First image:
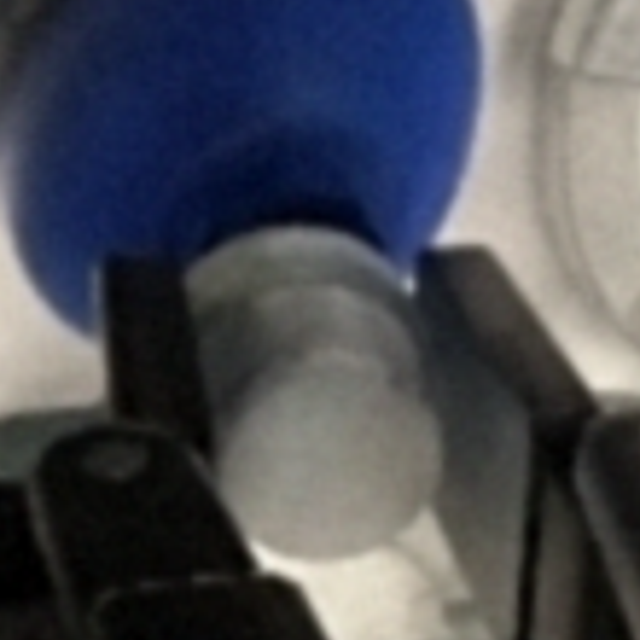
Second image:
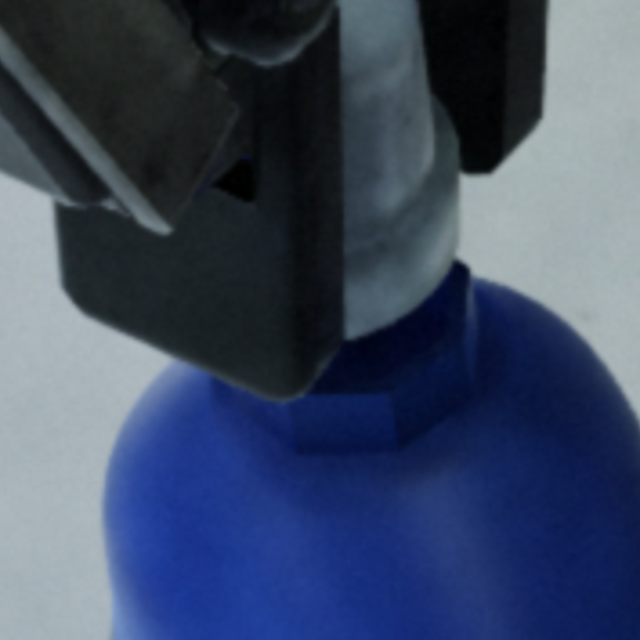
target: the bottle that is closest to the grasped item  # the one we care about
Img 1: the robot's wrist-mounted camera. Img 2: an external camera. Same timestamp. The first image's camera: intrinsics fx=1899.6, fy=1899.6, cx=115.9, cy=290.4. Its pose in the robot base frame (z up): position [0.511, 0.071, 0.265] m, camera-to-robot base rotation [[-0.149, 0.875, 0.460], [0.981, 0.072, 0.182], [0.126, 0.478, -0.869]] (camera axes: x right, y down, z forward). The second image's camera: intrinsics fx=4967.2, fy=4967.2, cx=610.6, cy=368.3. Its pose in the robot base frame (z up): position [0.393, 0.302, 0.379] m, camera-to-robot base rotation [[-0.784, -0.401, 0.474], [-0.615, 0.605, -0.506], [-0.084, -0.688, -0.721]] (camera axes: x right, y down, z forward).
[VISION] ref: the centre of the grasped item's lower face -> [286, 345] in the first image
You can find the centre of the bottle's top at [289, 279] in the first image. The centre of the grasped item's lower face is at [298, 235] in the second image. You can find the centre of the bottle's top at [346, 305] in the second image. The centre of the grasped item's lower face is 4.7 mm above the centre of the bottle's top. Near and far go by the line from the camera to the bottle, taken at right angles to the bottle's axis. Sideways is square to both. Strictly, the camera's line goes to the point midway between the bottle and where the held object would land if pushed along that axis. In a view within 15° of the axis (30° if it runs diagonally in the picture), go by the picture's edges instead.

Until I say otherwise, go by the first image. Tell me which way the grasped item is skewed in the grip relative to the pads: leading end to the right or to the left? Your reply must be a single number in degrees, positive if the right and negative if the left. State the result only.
-1
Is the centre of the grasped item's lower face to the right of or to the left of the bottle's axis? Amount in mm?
2.6 mm left
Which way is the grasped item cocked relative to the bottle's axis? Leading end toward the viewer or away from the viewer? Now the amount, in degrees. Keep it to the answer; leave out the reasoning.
6° away
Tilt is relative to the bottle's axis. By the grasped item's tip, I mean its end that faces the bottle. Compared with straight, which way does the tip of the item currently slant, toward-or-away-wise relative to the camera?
Away from the camera
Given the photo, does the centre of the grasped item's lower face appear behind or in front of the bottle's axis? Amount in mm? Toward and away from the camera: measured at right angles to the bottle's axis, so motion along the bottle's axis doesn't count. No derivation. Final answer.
3.6 mm behind
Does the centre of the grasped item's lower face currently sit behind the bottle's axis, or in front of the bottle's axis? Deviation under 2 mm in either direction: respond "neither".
Behind
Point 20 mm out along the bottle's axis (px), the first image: [337, 390]
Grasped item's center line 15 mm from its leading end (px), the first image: [314, 419]
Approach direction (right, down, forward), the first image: [-0.13, -0.48, 0.87]
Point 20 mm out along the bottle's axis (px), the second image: [313, 114]
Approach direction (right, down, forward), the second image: [0.08, 0.69, 0.72]
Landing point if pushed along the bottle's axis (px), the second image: [306, 278]
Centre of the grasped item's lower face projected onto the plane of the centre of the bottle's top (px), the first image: [276, 320]
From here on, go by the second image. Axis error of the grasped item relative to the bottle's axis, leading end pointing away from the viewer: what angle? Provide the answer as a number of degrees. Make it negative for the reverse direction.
+1
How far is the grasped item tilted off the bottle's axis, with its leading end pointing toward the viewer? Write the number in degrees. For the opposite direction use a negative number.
-1
